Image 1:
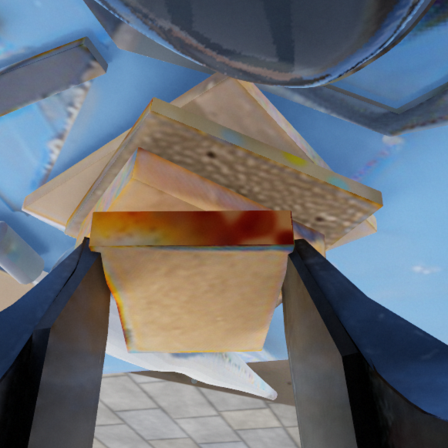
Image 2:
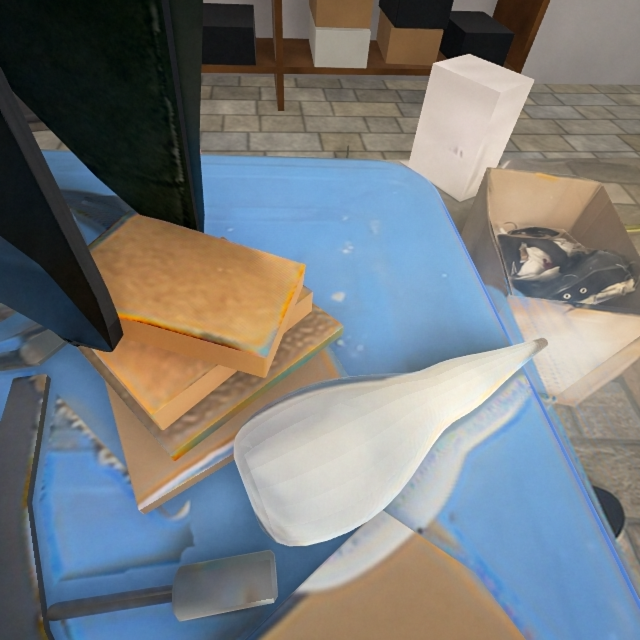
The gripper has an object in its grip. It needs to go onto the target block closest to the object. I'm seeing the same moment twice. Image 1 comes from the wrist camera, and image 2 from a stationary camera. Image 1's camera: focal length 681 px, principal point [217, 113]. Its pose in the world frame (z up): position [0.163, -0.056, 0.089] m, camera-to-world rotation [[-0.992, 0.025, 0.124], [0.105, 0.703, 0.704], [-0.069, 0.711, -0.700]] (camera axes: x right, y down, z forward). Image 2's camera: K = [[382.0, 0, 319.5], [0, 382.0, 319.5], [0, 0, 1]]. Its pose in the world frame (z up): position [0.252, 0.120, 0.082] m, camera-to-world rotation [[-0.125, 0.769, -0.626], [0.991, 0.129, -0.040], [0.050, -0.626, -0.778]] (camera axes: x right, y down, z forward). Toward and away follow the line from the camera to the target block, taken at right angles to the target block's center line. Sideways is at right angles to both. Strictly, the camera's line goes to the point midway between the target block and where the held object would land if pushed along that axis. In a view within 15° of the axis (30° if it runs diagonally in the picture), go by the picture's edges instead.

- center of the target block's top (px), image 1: [203, 258]
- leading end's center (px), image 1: [193, 274]
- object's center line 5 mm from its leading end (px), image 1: [193, 294]
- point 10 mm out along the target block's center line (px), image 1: [199, 296]
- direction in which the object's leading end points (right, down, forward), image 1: [-0.02, -0.76, 0.65]
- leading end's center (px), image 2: [188, 298]
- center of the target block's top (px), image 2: [203, 309]
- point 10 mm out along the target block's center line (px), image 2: [195, 284]
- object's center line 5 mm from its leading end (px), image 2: [186, 284]
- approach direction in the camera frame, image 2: [-0.05, 0.63, 0.78]
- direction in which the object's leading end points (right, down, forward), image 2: [-0.14, 0.67, 0.73]
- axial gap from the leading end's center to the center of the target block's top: 5.7 mm
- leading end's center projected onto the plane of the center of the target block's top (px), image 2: [192, 312]
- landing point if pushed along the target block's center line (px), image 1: [196, 253]

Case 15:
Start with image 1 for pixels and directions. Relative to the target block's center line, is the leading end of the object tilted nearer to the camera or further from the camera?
nearer

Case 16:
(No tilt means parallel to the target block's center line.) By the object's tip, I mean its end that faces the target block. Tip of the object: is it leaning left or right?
Left.

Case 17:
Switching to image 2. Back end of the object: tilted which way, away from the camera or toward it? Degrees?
Away from the camera, 2°
